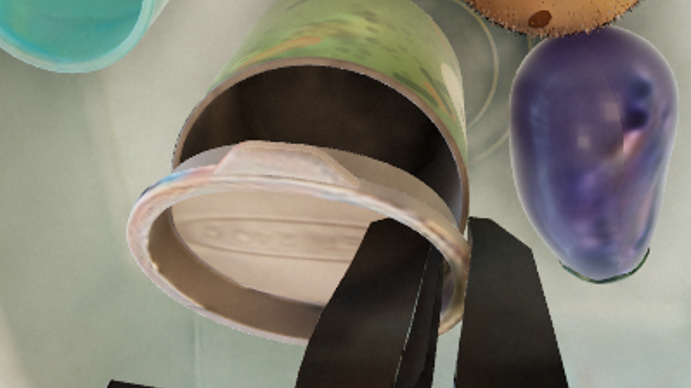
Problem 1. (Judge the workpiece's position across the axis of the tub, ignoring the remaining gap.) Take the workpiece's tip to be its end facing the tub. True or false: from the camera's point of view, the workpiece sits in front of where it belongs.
True
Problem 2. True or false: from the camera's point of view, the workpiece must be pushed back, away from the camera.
True
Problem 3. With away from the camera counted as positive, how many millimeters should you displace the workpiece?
1.3 mm
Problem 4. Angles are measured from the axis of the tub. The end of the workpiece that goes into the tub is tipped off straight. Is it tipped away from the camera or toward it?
toward
